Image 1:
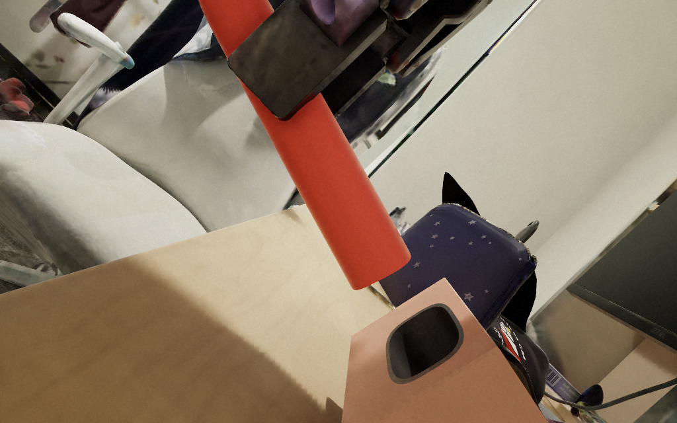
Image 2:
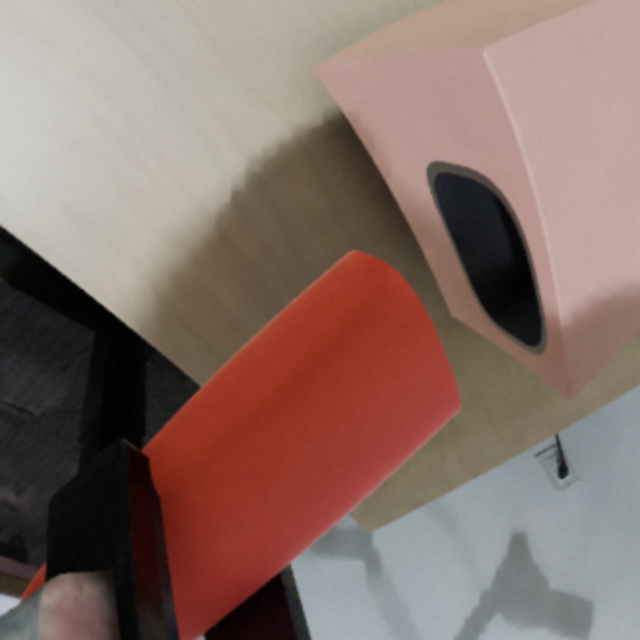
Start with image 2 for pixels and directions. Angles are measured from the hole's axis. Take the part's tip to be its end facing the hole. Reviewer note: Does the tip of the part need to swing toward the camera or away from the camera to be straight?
The tip needs to swing 5° toward the camera.

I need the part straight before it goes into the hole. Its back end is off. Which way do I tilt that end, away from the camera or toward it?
Away from the camera.

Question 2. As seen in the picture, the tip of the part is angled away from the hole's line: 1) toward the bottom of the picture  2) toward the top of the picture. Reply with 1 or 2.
2

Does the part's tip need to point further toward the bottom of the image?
Yes

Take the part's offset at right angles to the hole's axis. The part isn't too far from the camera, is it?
No, it isn't.

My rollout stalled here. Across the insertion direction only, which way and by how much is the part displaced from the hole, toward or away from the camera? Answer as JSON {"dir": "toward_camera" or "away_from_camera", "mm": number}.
{"dir": "toward_camera", "mm": 2}

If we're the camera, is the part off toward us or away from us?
toward us
